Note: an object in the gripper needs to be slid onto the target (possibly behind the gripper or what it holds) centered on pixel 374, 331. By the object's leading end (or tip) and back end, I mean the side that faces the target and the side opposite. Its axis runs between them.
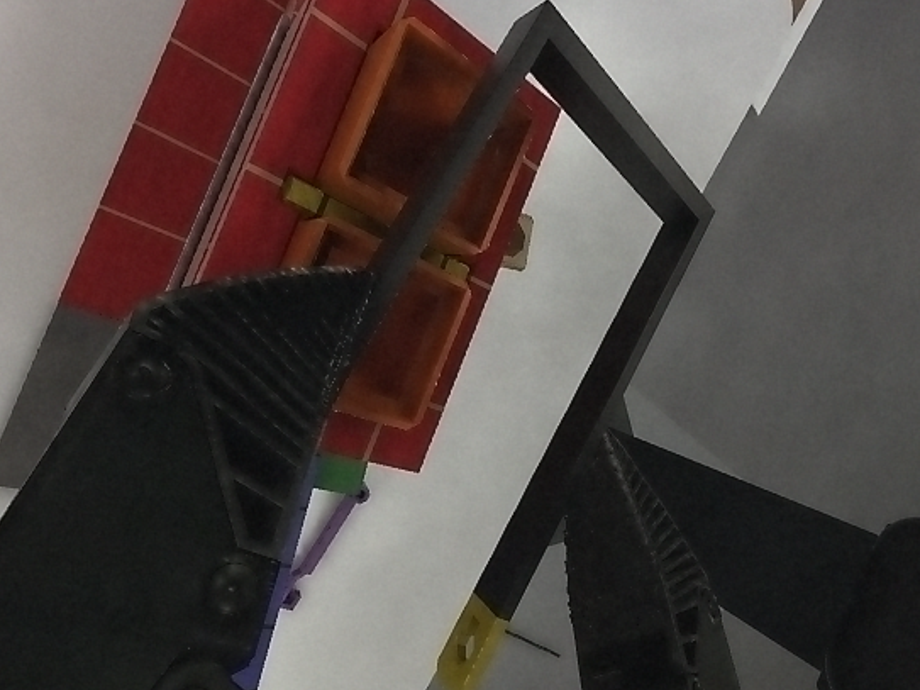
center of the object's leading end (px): (476,370)
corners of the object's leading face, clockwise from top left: (514,20), (679,214), (443,674), (150,621)
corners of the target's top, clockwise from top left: (321,207), (477,285), (418,435), (247,388)
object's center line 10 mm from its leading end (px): (496,377)
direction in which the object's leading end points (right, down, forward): [-0.55, -0.16, 0.82]
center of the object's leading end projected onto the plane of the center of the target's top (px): (466,366)
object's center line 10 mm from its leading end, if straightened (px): (496,378)

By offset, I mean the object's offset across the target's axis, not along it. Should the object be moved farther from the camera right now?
No

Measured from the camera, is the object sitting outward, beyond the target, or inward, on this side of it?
Outward

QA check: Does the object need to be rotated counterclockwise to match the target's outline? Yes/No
Yes

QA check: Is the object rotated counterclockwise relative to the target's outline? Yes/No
No

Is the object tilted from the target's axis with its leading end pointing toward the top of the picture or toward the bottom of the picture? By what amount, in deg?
1.1° down

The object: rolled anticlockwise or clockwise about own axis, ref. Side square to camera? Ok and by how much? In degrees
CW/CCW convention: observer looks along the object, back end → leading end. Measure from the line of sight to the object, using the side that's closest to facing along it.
10.4° clockwise
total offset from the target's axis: 27.2 mm
